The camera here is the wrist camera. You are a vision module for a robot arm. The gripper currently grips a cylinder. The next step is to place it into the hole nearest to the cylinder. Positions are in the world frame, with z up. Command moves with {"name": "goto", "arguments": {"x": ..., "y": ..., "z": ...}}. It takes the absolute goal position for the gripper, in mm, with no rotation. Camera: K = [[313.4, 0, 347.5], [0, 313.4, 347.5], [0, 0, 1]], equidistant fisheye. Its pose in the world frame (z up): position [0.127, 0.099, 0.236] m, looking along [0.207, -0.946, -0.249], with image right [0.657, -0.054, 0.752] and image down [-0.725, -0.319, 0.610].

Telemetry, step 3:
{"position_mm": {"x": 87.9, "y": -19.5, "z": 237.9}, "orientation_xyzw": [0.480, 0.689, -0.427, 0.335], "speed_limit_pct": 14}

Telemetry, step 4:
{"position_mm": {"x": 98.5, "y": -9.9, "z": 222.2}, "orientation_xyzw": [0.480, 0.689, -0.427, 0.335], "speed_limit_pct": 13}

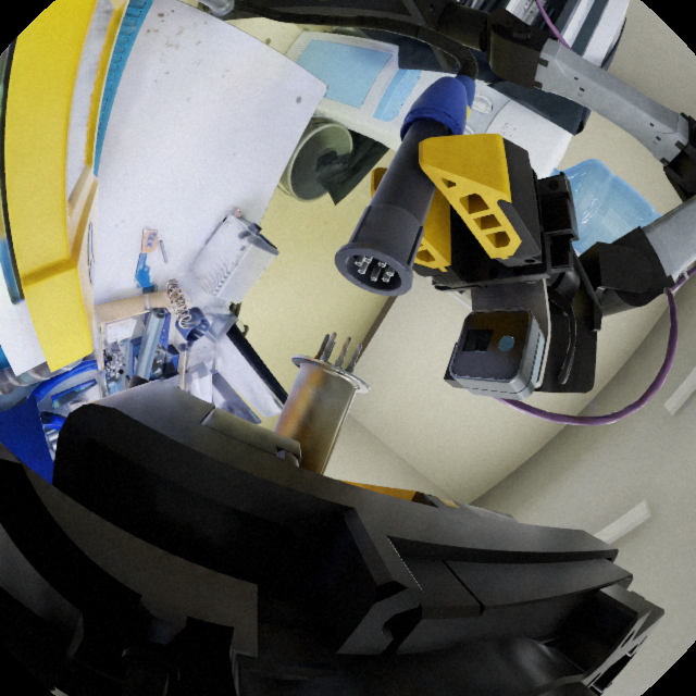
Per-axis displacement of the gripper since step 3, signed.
{"x": 10.6, "y": 9.6, "z": -15.7}

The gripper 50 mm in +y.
{"name": "goto", "arguments": {"x": 98.5, "y": 40.1, "z": 222.2}}
